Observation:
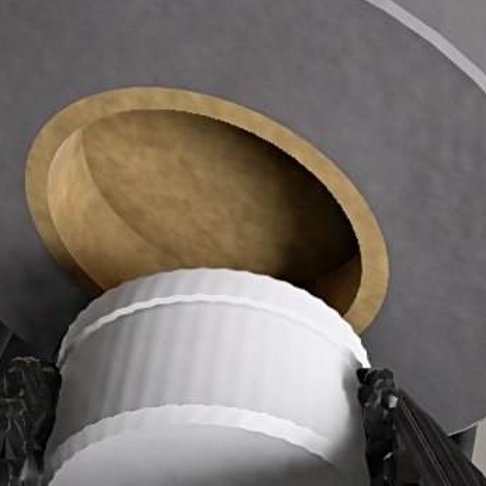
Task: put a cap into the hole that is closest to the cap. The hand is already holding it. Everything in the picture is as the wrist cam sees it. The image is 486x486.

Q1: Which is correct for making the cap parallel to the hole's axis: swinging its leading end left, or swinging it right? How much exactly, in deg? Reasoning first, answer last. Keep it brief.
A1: Leading end at (213, 372)
10 mm back along its center line: (208, 464)
If it were straight, that would be at (181, 462)
The difference has a component of 26.2 px right
At about 10.98 px/mm, that's 26.2 / 10.98 = 2.4 mm
Its back end leans asin(2.4 / 10) = 14° that way, so its leading end points left
Answer: 14° right

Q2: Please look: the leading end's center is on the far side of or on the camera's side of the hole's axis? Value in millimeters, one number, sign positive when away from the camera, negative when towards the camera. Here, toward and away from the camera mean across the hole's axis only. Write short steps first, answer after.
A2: Leading end at (213, 372), hole at (197, 237)
Gap along the axis ≈ 9.2 mm
Pushed straight in, it lands at (239, 302)
Its miss has a component of 42.6 px away from the camera
Scale that way ≈ 5.94 px/mm
Offset = 42.6 / 5.94 = 7.2 mm
Answer: 7.2

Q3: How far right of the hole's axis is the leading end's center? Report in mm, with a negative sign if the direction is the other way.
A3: 6.5

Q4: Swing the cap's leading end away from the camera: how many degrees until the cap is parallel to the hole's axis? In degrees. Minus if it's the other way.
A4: -6

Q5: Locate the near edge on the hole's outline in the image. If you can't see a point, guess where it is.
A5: (238, 126)

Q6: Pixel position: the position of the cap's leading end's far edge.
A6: (180, 459)

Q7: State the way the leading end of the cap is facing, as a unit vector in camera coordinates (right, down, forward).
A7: [0.06, -0.56, 0.83]
